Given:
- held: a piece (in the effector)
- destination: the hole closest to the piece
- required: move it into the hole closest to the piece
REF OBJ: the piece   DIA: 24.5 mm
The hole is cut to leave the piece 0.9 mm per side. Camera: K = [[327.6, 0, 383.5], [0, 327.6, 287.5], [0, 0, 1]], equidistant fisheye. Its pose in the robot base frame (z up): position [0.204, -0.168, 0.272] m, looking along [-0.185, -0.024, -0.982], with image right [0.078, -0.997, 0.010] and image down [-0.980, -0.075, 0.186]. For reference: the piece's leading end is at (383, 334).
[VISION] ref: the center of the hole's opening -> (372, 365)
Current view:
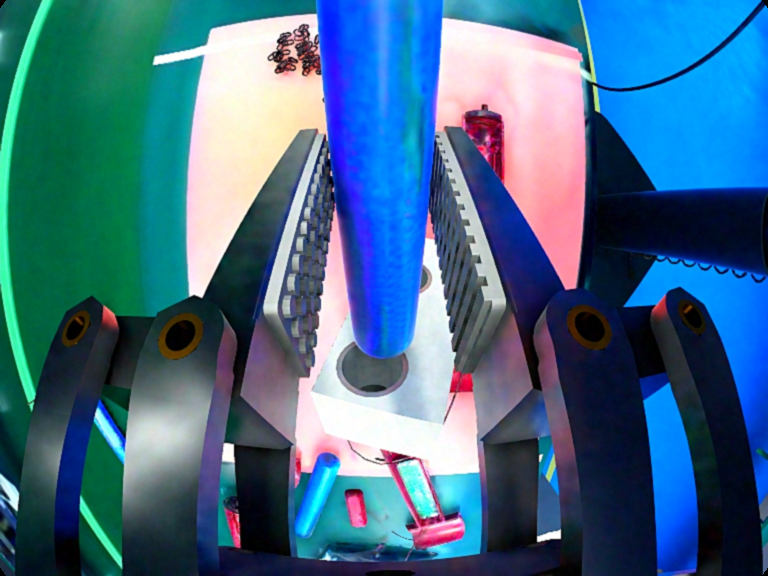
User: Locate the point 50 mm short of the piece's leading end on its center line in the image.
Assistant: (382, 241)
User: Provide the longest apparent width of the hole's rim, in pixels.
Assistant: 62 px
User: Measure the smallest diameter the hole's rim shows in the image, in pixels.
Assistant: 51 px
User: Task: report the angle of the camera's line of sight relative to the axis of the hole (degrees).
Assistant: 33 deg
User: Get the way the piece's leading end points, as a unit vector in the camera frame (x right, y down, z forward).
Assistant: [0.01, 0.66, 0.75]
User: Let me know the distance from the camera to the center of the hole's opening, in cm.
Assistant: 14.2 cm
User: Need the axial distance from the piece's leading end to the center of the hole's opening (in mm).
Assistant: 13.8 mm
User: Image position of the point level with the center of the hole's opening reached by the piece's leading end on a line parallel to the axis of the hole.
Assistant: (383, 354)
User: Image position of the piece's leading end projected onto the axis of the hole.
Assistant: (371, 346)
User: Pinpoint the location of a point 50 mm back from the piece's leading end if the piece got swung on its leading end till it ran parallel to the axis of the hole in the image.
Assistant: (385, 231)
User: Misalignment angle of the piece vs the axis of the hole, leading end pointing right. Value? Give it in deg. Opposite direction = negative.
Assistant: 1
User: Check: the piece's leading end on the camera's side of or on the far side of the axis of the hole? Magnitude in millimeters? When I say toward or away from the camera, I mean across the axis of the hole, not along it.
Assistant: far side, 5.9 mm
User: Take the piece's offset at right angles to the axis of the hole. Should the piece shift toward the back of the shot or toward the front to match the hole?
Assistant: Toward the front
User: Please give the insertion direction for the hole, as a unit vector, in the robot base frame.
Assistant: [-0.84, -0.06, -0.54]
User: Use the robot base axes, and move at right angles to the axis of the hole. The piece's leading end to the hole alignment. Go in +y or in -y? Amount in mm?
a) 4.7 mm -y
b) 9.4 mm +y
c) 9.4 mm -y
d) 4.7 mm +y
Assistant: d
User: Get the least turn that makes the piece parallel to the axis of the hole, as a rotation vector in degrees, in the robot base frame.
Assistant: [0, 6, -1]
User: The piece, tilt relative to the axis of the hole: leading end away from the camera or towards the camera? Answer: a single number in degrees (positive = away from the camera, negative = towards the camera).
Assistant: 6
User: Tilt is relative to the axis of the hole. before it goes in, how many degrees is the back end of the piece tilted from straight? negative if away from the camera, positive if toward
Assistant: +6°
